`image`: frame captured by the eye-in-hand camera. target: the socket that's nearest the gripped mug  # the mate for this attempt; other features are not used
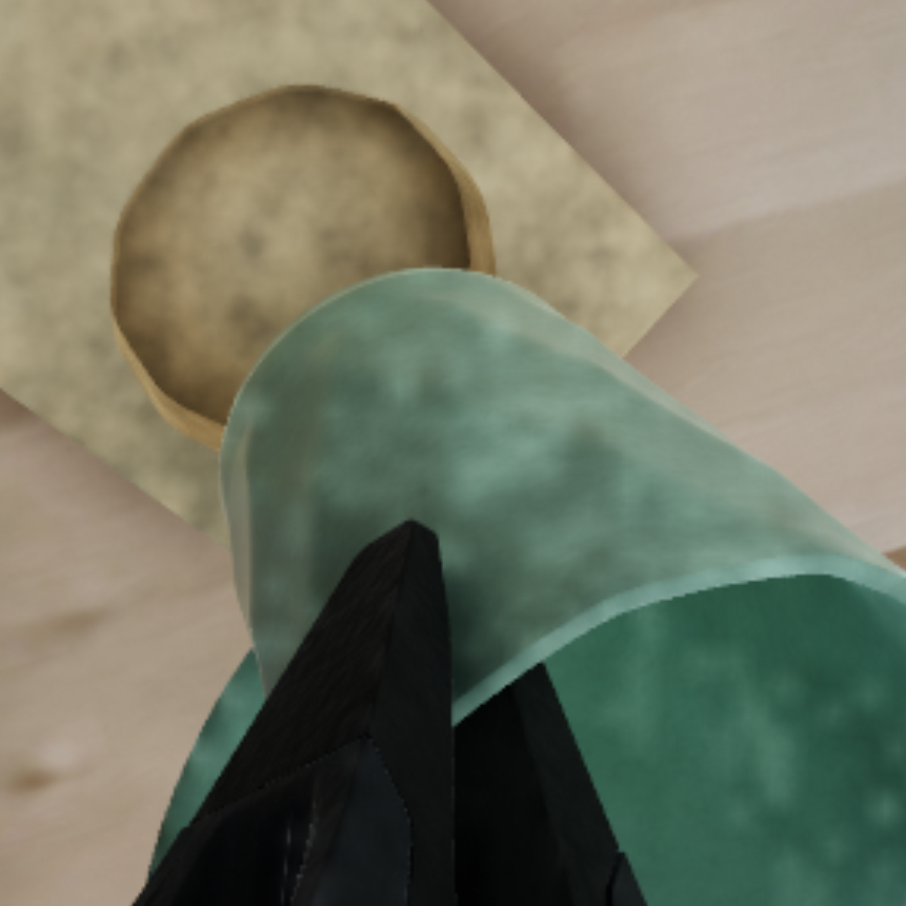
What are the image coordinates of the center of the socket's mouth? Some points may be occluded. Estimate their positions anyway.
(309,287)
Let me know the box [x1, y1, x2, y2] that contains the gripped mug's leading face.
[221, 266, 581, 598]
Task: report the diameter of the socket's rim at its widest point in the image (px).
392 px
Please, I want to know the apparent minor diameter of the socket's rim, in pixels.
377 px
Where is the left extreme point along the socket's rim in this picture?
(107,298)
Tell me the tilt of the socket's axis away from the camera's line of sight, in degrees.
17°
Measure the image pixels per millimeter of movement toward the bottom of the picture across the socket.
5.3
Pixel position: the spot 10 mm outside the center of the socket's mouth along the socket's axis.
(318,301)
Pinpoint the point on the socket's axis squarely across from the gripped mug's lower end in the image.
(328,315)
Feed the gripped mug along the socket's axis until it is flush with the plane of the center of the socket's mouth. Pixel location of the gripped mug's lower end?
(383,407)
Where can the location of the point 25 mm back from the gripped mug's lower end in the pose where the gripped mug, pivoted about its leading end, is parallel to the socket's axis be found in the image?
(444,497)
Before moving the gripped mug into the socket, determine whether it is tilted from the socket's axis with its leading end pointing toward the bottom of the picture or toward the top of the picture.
Up
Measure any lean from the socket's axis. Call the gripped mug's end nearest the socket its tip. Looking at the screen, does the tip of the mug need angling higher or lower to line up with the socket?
Lower
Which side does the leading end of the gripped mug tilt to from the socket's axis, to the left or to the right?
Left
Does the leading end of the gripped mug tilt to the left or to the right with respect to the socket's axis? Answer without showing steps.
Left
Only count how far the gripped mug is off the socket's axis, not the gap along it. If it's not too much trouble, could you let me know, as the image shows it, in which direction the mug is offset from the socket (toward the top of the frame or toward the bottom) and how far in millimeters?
Toward the bottom of the frame, 24.6 mm
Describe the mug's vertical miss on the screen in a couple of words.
Too far down
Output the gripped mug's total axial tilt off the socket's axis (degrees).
10°
